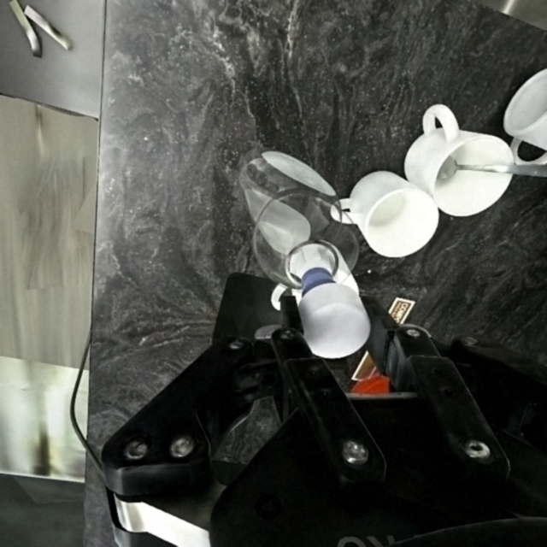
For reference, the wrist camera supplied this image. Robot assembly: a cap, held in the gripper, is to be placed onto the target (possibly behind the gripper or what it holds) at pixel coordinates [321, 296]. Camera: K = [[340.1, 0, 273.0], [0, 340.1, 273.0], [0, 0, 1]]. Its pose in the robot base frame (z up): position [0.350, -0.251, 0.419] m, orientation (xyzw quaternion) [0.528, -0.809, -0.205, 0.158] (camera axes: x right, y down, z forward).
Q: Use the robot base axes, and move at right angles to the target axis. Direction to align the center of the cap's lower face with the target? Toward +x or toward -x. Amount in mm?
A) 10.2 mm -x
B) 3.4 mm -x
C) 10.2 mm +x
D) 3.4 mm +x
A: D
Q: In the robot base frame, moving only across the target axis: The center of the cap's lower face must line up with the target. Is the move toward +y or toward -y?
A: +y
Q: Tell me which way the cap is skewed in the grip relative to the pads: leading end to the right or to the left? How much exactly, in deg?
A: Left, 1°
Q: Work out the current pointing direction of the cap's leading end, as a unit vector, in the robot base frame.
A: [0.00, 0.01, -1.00]
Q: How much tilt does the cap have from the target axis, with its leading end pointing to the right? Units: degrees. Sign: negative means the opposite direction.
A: 0
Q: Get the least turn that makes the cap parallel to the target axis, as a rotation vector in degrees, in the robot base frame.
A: [0, 0, 0]
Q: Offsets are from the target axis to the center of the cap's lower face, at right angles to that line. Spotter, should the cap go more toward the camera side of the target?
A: Yes
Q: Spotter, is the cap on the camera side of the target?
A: No
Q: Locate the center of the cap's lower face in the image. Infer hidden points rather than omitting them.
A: (329, 310)
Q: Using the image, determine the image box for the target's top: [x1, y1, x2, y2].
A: [301, 279, 341, 312]
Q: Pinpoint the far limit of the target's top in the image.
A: (326, 312)
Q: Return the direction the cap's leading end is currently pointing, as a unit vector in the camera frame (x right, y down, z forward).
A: [-0.05, -0.49, 0.87]
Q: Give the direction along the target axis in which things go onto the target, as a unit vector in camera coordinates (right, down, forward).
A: [-0.04, -0.50, 0.87]
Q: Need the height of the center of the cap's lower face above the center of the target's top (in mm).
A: 8.4 mm
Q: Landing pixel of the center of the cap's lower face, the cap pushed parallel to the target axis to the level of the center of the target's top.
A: (326, 300)
